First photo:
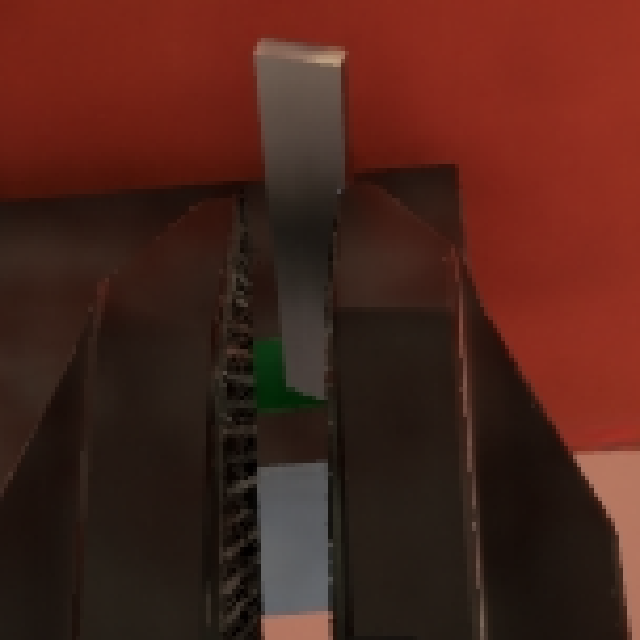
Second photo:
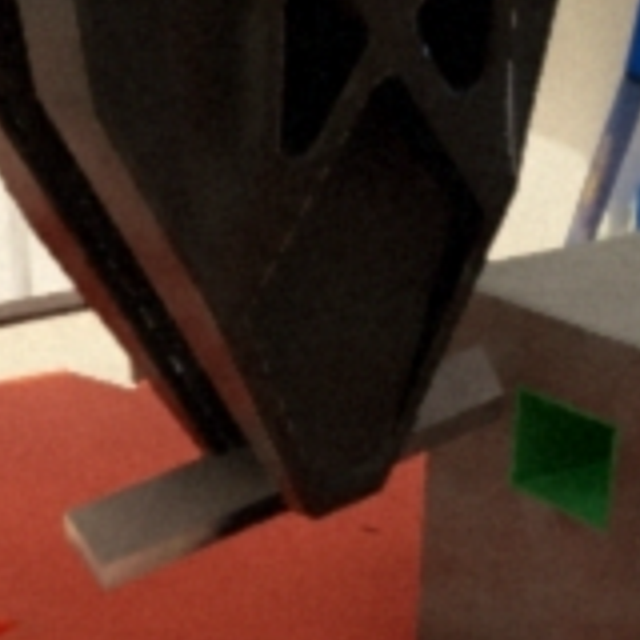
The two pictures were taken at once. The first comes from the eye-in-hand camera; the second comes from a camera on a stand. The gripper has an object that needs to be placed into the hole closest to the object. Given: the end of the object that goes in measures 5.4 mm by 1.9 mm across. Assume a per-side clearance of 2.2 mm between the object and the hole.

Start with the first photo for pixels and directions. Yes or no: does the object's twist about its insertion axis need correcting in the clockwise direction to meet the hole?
No
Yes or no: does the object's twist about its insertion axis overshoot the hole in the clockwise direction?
Yes
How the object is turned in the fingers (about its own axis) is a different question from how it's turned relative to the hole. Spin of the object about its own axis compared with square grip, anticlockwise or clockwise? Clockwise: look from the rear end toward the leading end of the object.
Clockwise
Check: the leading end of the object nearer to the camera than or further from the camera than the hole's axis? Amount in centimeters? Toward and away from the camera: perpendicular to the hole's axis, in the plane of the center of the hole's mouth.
0.5 cm nearer
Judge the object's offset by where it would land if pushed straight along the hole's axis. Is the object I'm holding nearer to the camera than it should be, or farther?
It's nearer than it should be.
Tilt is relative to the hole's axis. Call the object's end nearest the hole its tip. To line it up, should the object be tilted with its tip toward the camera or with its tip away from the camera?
Tilt it 9.4° with its tip away from the camera.
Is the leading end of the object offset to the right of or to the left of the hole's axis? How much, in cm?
0.4 cm right
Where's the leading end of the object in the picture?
[329, 400]
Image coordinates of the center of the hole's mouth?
[273, 375]
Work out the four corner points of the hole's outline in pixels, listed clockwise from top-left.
[206, 347], [336, 336], [341, 402], [208, 414]
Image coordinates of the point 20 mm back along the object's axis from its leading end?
[315, 182]
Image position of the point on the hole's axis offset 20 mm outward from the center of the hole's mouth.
[254, 194]
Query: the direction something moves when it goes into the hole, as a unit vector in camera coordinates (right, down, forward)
[0.02, 0.75, 0.66]
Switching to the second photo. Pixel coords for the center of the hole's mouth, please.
[561, 457]
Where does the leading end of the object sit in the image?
[498, 375]
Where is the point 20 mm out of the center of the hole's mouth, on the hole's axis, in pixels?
[299, 520]
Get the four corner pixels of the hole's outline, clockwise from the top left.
[520, 390], [614, 428], [603, 526], [512, 483]
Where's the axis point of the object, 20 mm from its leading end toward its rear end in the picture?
[233, 484]
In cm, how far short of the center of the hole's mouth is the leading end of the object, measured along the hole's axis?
0.2 cm
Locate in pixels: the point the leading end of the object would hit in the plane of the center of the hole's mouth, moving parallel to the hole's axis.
[530, 368]
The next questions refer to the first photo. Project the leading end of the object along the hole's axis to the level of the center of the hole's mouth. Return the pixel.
[331, 421]
